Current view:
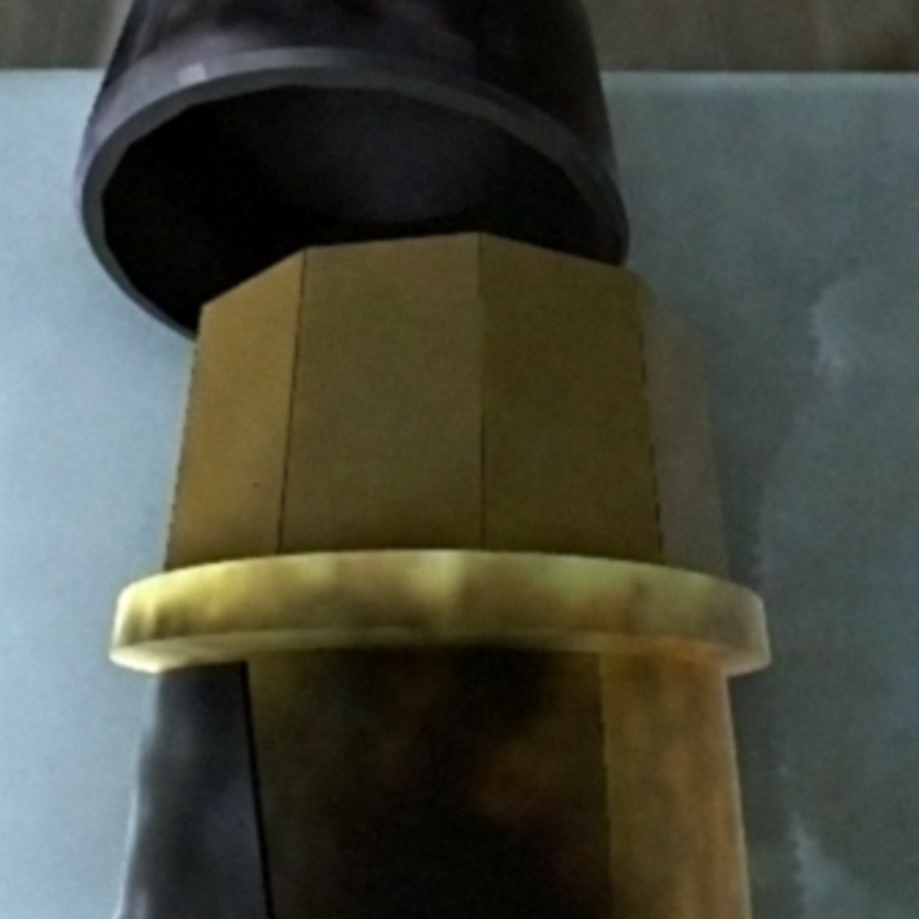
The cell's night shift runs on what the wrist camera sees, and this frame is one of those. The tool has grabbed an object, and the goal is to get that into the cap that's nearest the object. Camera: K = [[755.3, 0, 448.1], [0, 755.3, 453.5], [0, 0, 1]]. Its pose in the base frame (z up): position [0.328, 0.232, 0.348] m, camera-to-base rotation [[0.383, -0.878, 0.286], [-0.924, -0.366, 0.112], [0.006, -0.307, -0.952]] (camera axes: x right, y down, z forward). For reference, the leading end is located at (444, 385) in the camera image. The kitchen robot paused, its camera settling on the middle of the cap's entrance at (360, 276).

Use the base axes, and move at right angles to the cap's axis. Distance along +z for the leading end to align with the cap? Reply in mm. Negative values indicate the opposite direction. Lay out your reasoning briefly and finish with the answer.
Move right ≈ -8.4 mm, along [0.36, -0.93, -0.07]
Move farther from the camera ≈ 0.4 mm, along [-0.06, 0.05, -1.00]
z: -8.4 × -0.07 + 0.4 × -1.0 = 0.2 mm
Answer: 0.2
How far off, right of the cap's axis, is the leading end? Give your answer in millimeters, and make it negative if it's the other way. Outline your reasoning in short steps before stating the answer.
Leading end at (444, 385), cap at (360, 276)
Gap along the axis ≈ 11.7 mm
Pushed straight in, it lands at (446, 278)
Its miss has a component of 85.5 px right
Scale that way ≈ 10.12 px/mm
Offset = 85.5 / 10.12 = 8.4 mm
Answer: 8.4
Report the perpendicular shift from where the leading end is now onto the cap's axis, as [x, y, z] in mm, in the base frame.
[-3.1, 7.9, 0.2]
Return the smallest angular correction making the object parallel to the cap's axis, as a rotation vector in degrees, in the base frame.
[0, -1, -1]
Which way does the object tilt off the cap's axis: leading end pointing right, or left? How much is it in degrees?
left, 1°
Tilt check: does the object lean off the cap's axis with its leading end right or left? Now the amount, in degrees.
left, 1°
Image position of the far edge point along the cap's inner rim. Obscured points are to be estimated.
(366, 379)
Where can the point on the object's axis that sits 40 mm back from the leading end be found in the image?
(439, 866)
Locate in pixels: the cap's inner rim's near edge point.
(351, 84)
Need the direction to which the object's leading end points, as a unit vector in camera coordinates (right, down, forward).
[0.01, -0.93, 0.36]
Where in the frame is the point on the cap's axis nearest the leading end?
(353, 383)
